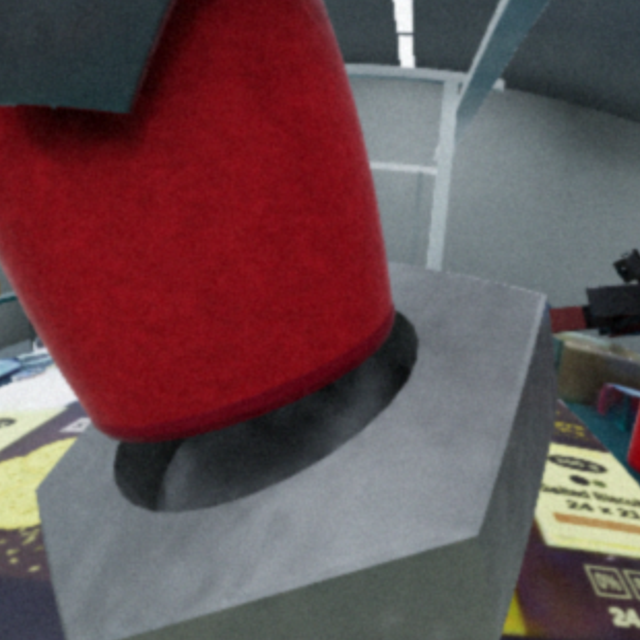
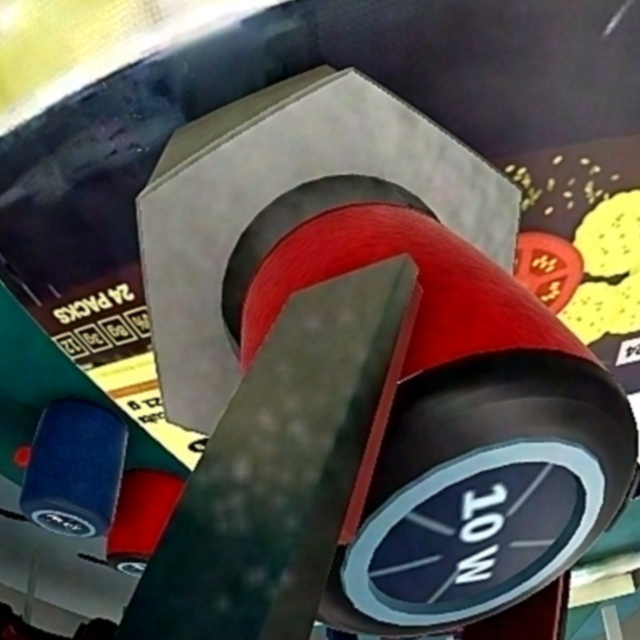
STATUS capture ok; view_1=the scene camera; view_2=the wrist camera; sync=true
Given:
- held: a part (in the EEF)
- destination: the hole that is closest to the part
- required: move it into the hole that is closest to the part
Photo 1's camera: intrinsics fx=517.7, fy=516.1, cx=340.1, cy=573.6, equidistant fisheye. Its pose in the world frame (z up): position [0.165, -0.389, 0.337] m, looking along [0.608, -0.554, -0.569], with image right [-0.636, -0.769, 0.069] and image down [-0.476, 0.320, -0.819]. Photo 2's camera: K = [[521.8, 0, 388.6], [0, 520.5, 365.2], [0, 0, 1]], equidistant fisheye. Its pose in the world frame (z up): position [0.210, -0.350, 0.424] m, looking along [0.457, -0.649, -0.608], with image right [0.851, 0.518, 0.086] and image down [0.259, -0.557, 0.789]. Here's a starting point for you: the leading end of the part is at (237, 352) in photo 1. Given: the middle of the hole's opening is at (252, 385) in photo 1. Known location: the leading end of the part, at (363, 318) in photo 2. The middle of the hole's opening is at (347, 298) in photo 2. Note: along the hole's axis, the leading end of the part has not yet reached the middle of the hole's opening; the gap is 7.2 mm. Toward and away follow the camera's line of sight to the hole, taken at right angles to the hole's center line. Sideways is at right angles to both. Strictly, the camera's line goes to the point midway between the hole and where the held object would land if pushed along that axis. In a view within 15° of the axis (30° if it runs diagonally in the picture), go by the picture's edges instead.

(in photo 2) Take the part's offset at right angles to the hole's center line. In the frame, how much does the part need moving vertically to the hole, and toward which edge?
4.3 mm, toward the top edge
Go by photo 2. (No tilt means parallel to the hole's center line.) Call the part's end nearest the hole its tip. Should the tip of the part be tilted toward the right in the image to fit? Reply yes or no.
no
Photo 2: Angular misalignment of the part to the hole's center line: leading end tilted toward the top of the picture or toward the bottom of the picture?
up
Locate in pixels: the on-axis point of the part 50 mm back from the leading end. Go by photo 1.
(165, 153)
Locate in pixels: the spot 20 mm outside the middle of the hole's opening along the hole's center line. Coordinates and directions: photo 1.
(212, 315)
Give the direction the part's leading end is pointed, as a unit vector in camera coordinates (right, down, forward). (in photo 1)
[0.22, 0.65, 0.73]
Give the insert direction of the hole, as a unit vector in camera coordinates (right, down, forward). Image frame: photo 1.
[0.34, 0.57, 0.75]
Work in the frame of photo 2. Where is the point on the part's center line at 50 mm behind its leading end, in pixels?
(414, 417)
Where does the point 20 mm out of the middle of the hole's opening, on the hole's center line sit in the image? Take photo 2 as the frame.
(367, 320)
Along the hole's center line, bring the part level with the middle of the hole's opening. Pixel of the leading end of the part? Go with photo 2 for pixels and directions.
(356, 310)
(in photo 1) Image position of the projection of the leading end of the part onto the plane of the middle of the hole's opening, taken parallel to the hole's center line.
(251, 375)
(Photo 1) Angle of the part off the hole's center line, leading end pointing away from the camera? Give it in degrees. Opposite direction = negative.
-2
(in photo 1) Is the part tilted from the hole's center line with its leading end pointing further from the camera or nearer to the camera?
nearer
